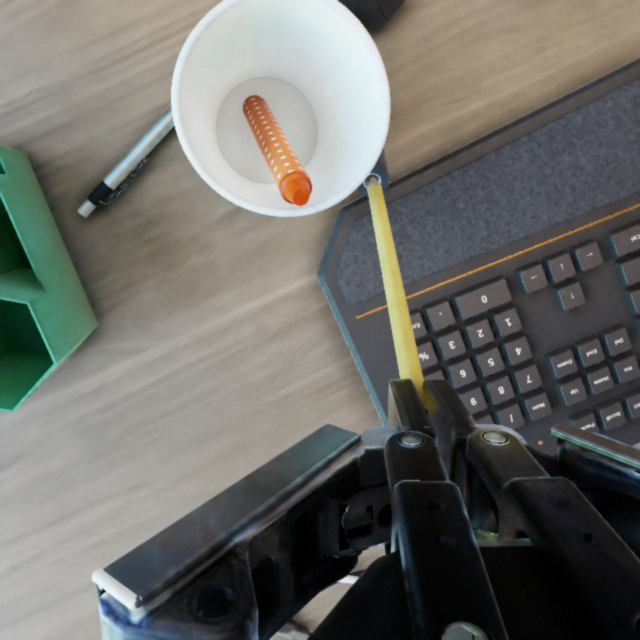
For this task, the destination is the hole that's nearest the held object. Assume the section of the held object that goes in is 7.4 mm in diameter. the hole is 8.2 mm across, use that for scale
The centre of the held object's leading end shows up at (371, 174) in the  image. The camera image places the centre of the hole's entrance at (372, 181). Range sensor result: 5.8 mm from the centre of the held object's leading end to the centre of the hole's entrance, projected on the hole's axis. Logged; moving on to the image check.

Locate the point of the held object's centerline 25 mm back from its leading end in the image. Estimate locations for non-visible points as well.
(376, 198)
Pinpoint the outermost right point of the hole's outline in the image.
(379, 180)
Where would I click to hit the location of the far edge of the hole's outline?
(373, 188)
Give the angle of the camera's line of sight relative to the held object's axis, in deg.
27
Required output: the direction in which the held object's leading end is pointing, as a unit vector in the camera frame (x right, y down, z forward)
[-0.02, -0.65, 0.76]
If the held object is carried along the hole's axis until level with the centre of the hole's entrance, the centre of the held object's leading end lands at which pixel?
(371, 168)
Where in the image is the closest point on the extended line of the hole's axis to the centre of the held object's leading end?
(372, 187)
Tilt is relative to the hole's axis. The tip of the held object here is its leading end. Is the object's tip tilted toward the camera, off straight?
No.
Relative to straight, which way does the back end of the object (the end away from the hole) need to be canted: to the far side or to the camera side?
Far side
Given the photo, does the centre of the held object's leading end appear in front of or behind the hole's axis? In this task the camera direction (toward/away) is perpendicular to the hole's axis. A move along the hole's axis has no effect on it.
In front
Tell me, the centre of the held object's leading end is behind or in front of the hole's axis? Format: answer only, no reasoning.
In front
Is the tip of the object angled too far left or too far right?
Too far left
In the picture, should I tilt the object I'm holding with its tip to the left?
No
